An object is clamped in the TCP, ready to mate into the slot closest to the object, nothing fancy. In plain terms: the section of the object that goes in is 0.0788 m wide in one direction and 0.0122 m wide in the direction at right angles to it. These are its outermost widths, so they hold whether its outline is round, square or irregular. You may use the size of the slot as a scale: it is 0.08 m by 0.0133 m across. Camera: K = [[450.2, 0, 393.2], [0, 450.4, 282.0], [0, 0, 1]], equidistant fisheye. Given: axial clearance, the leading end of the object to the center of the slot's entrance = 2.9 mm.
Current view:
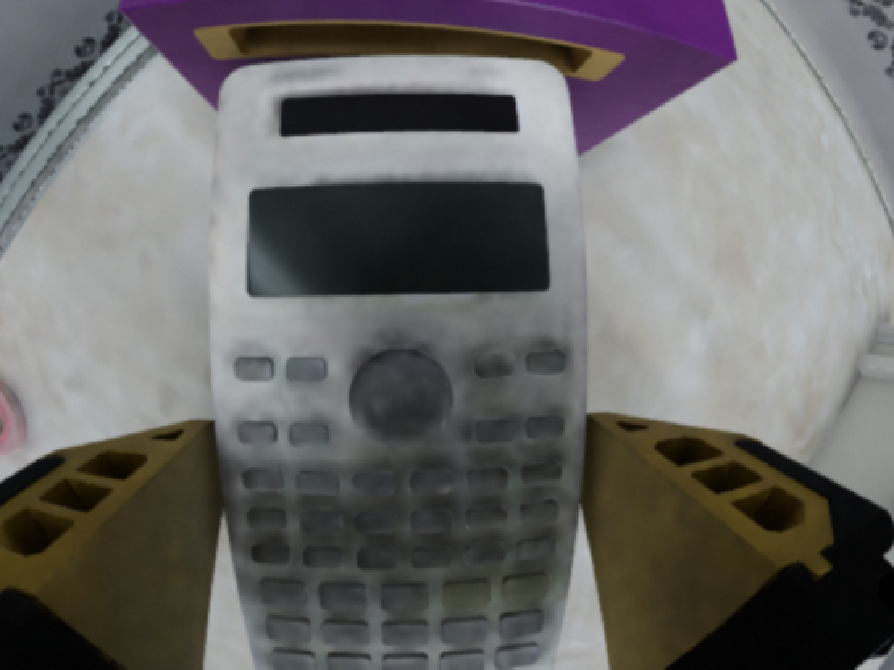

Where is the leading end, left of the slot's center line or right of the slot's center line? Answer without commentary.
Left
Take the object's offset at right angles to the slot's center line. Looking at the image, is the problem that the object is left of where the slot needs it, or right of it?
It's left of it.
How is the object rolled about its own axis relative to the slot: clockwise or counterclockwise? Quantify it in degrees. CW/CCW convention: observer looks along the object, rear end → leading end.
Counterclockwise, 2 deg
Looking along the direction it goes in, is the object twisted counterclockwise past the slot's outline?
Yes.
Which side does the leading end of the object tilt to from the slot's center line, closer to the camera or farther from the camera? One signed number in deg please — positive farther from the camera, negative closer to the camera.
5
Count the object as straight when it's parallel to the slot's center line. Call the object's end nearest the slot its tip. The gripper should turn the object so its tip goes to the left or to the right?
So the tip goes to the right.
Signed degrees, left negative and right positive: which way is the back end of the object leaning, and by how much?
+3°
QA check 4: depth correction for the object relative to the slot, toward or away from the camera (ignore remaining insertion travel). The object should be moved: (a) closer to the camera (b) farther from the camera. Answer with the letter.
a
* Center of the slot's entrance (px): x=412, y=41
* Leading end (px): x=393, y=66
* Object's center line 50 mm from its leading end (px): x=398, y=283
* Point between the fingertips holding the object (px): x=401, y=442
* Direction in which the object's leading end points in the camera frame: [-0.02, -1.00, 0.08]
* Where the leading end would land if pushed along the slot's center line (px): x=393, y=55
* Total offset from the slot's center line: 8.2 mm
